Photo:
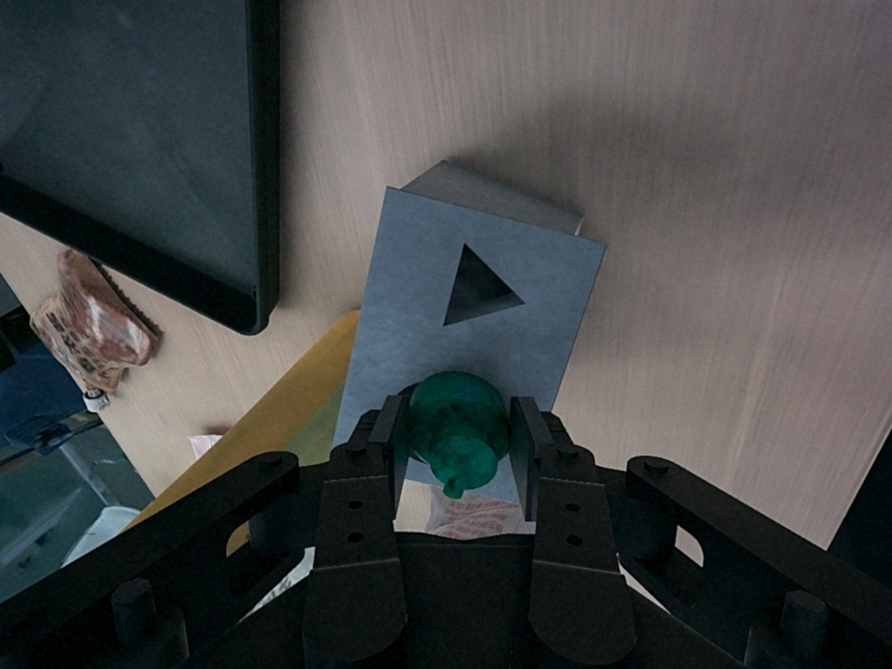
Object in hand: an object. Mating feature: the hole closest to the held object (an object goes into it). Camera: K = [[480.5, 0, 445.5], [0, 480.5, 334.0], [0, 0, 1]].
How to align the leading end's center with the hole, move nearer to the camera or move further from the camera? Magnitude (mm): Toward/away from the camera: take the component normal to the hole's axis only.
further, 5.9 mm
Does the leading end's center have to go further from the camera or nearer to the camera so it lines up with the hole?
further
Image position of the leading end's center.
[459, 409]
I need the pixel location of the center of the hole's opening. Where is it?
[441, 424]
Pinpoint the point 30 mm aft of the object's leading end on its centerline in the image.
[462, 452]
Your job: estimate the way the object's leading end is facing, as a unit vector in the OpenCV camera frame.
[-0.01, -0.28, 0.96]
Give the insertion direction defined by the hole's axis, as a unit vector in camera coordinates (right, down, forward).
[0.00, -0.26, 0.96]
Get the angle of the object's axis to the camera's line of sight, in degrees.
25 deg
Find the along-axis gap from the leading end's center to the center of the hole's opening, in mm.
0.3 mm
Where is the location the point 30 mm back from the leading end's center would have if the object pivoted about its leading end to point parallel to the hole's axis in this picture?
[461, 451]
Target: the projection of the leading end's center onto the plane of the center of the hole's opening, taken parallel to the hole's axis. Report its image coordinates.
[459, 409]
